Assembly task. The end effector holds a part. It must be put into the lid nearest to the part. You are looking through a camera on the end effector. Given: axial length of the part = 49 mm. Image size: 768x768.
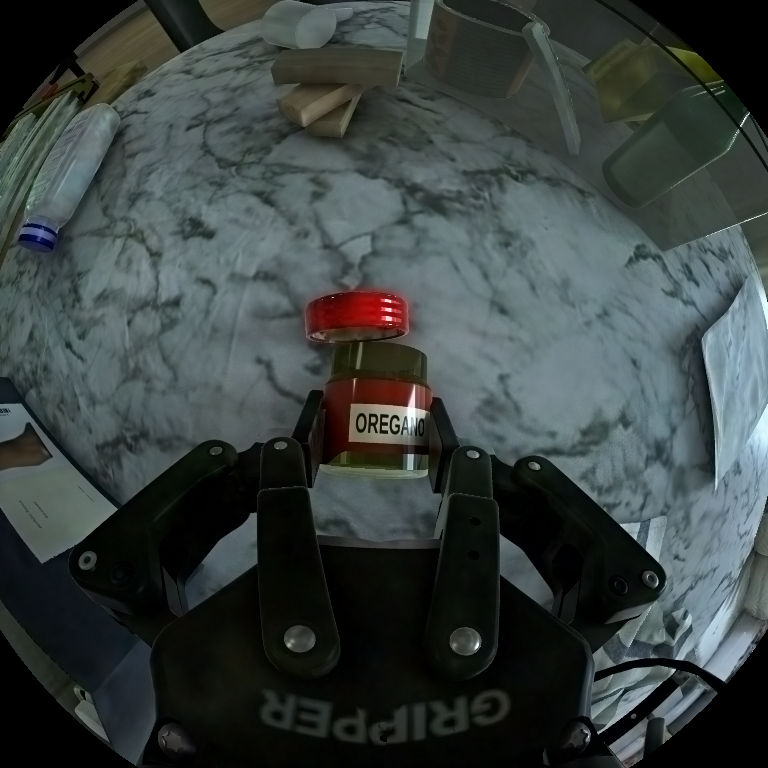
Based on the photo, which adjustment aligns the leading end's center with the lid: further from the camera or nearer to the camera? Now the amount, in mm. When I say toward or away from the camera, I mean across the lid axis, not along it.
Hard to tell from this view: probably between 8 mm nearer and 3 mm further. I'd look again from closer, or from another side.
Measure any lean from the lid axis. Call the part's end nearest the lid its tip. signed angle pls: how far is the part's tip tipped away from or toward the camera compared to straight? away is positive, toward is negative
+13°
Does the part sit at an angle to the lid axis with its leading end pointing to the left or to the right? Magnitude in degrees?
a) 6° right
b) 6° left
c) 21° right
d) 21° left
a
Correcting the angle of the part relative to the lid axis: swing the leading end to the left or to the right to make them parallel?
left
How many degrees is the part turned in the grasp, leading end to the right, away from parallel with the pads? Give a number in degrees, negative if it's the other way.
0
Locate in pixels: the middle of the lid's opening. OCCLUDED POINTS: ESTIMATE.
(357, 335)
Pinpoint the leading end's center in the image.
(379, 358)
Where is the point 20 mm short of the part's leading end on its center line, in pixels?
(377, 404)
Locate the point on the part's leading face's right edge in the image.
(426, 360)
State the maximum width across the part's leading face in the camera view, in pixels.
94
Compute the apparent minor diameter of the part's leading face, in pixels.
29
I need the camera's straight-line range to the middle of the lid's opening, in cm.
13.4 cm
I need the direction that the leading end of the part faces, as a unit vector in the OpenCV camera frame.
[0.04, -0.97, 0.23]
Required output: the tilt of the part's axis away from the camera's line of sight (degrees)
72
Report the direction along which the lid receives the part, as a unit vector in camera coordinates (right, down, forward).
[-0.06, -1.00, 0.01]
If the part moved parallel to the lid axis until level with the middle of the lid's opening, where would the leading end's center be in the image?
(378, 334)
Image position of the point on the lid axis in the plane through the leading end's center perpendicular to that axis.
(358, 359)
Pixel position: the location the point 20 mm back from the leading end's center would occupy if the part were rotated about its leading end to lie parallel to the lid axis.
(382, 405)
